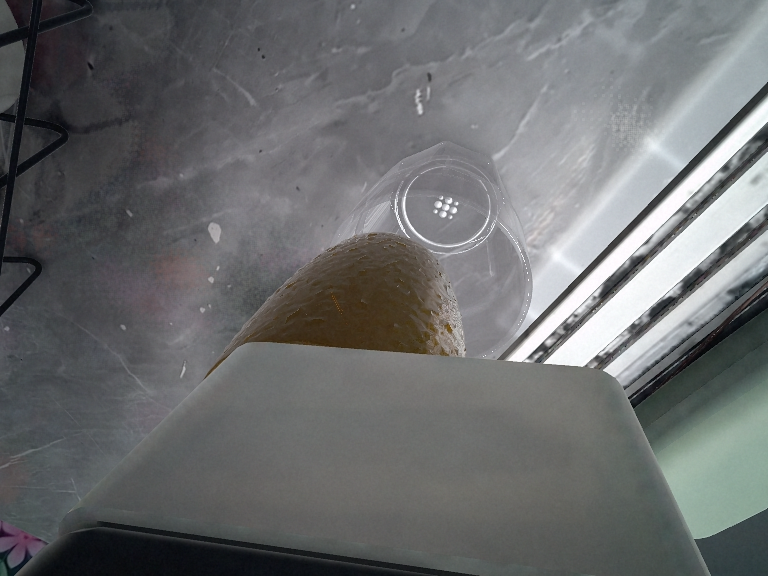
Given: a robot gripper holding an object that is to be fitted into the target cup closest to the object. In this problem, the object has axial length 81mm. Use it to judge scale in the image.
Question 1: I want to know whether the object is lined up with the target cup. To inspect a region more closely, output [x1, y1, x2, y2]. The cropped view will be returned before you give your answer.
[120, 0, 580, 460]
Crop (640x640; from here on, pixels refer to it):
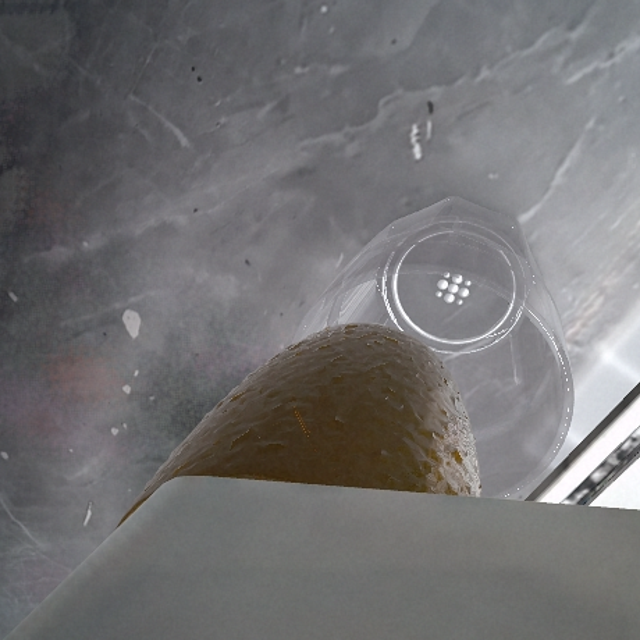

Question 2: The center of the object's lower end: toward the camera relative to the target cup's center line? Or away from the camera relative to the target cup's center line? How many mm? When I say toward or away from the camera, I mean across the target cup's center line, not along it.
Toward, 1.7 mm

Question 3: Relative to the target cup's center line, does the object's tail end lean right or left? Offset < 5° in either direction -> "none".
none

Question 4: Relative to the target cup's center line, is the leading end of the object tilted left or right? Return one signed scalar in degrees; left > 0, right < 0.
-0.6

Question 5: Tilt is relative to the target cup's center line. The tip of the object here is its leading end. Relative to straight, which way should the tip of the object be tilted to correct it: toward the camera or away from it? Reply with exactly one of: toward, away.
away

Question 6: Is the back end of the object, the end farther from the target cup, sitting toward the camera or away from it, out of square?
Away from it

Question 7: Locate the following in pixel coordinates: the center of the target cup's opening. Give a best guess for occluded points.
[423, 401]

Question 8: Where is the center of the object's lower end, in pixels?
[372, 398]

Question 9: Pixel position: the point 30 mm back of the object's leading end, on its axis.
[346, 464]

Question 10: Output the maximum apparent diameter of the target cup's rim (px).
274 px

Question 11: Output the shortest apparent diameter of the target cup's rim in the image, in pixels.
230 px

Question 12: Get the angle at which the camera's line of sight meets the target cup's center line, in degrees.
32.6°

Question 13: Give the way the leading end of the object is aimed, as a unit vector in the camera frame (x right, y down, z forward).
[0.21, -0.54, 0.81]

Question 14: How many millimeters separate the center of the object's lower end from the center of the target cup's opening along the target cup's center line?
9.3 mm

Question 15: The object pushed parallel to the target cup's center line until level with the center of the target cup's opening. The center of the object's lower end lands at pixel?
[378, 381]
